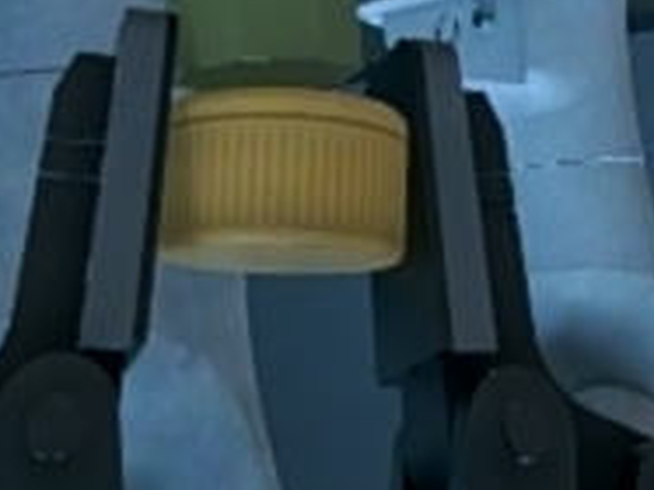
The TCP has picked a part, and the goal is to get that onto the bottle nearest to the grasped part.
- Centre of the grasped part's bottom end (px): (282, 117)
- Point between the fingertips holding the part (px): (277, 97)
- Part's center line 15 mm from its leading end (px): (276, 248)
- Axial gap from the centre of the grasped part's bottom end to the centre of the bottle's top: 5 mm
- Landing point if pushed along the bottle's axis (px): (281, 76)
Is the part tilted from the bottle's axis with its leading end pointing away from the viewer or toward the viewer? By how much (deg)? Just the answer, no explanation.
Away, 5°
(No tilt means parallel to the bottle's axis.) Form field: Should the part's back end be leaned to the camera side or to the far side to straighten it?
The back end should be leaned 5° to the far side.
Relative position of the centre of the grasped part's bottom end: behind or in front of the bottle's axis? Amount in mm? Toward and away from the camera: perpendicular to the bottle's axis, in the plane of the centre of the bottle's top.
Hard to tell from this view: somewhere between 9 mm in front and 2 mm behind. I'd look again from closer, or from another side.
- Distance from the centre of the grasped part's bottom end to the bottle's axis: 3 mm
